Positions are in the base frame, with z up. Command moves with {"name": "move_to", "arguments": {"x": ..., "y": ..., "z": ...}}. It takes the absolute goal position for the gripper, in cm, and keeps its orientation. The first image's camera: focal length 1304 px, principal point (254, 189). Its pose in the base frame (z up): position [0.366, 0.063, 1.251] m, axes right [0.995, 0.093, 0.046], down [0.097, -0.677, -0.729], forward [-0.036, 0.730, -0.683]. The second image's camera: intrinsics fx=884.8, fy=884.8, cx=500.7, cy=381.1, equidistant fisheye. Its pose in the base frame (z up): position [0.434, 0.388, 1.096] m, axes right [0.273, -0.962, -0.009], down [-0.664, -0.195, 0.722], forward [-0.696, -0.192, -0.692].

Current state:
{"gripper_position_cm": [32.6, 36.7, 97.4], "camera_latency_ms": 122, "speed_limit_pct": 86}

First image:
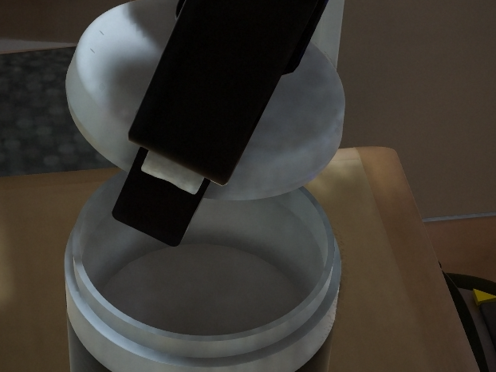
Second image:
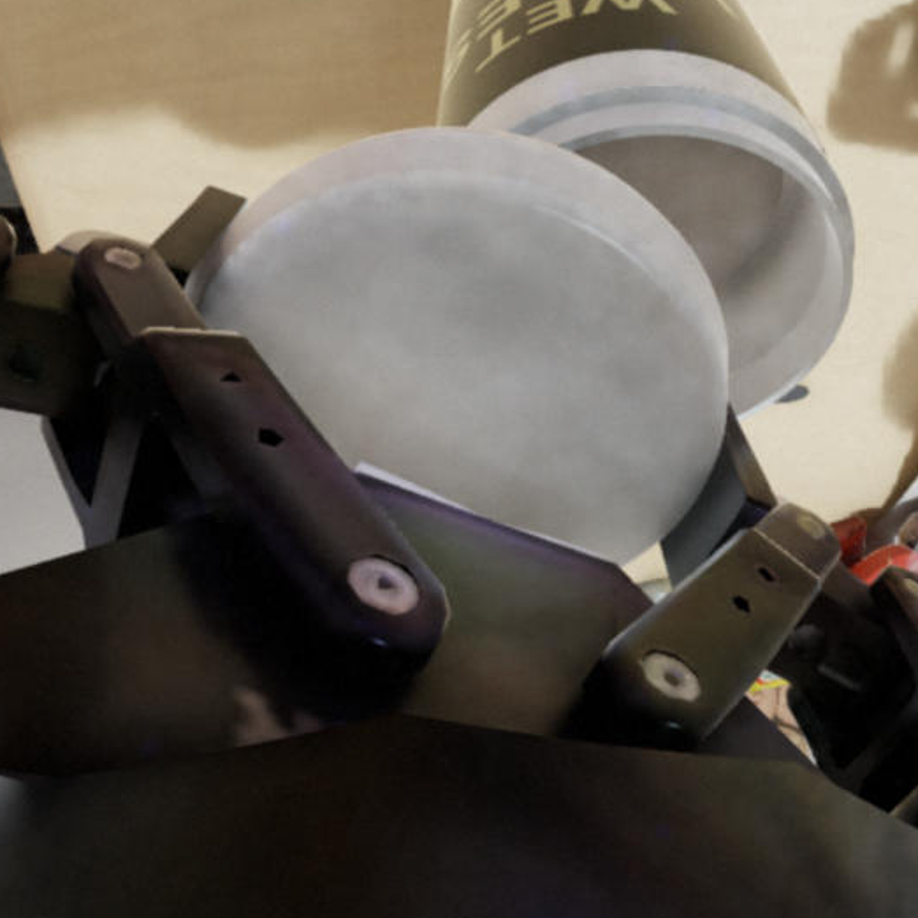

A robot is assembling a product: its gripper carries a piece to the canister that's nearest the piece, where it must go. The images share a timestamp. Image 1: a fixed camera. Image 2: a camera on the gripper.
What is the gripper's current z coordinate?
97.4 cm
